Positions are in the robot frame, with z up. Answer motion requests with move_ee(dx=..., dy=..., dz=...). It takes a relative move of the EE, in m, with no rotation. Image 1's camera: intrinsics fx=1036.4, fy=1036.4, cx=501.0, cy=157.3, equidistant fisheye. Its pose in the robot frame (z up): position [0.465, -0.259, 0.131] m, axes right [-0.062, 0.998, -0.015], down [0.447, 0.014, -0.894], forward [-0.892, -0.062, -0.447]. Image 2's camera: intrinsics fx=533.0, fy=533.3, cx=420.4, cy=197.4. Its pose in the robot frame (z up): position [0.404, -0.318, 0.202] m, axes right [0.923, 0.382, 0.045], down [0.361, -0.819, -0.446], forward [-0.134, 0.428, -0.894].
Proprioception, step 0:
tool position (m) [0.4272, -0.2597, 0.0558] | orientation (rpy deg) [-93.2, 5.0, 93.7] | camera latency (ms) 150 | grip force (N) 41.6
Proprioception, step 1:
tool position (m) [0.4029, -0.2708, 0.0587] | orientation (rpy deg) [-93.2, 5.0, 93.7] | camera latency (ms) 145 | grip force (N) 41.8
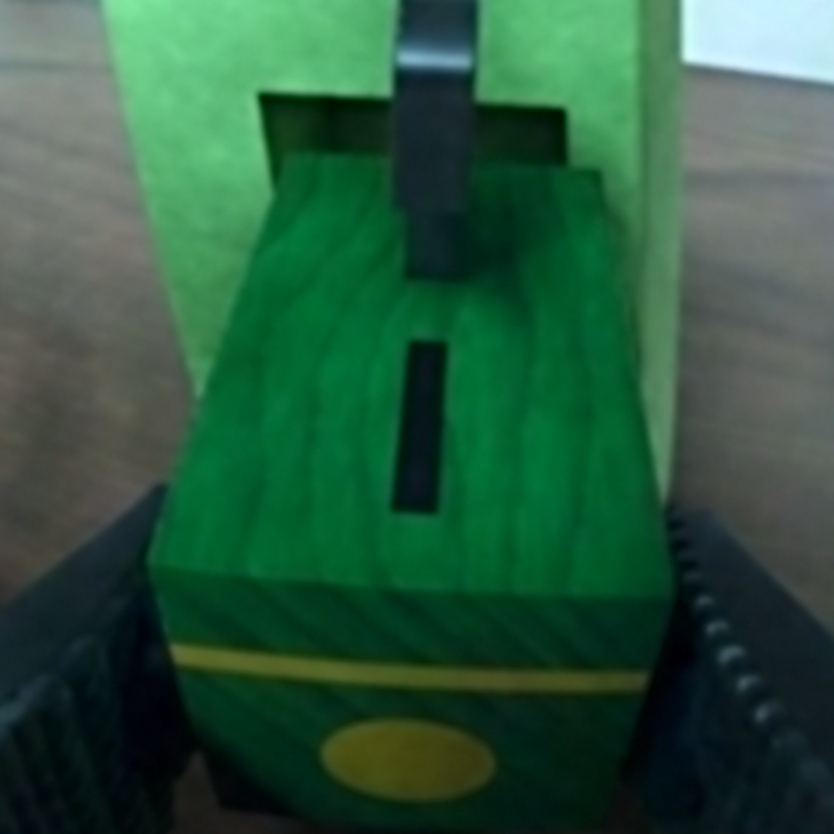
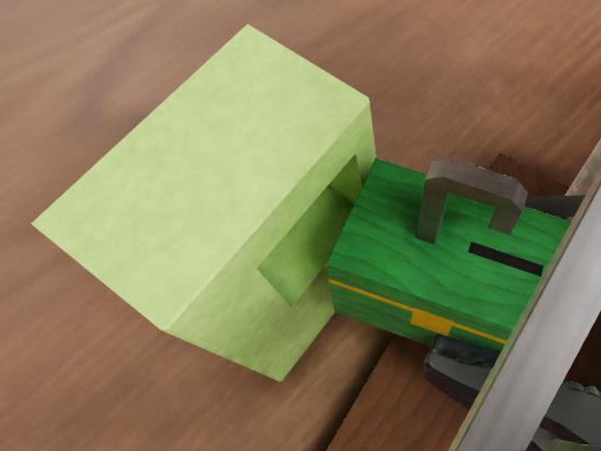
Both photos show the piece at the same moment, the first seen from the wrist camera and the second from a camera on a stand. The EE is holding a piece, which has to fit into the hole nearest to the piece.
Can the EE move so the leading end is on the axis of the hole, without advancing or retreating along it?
move_ee(dx=-0.0010, dy=-0.0048, dz=0.0008)
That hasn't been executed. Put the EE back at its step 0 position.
move_ee(dx=0.0243, dy=0.0111, dz=-0.0029)
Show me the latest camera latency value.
145 ms
